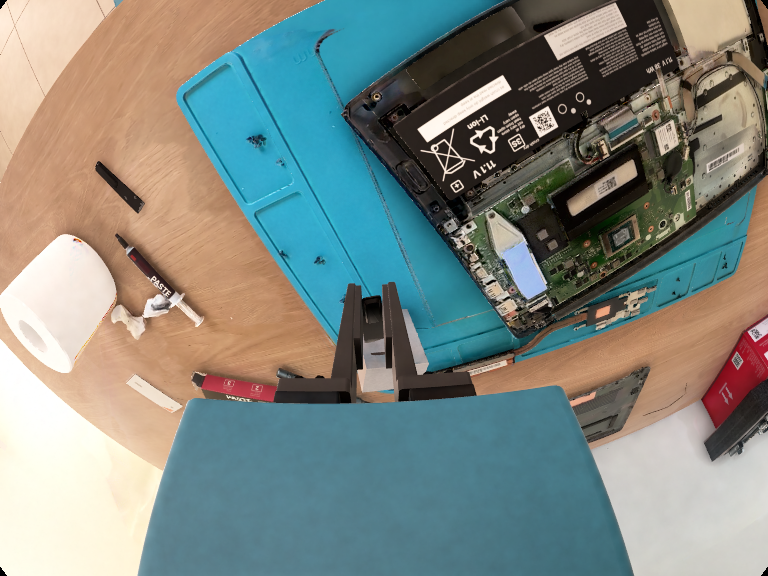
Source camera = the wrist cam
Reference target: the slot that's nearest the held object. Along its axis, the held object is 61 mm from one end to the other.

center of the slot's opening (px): (381, 353)
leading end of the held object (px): (374, 340)
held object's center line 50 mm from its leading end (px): (372, 307)
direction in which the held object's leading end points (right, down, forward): [0.00, 0.51, 0.86]
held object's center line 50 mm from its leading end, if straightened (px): (385, 284)
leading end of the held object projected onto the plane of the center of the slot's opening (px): (372, 353)
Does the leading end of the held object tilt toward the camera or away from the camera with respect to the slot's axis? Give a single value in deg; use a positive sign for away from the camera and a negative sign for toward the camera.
22
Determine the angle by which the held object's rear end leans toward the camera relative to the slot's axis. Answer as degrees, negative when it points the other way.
22
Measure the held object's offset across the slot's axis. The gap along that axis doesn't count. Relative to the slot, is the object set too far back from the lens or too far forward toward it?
Too far forward toward the lens, 2 mm.
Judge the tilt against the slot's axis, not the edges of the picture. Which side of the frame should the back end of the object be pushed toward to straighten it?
Right
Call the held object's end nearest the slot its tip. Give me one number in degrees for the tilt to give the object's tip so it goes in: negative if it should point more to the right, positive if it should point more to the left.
+5°
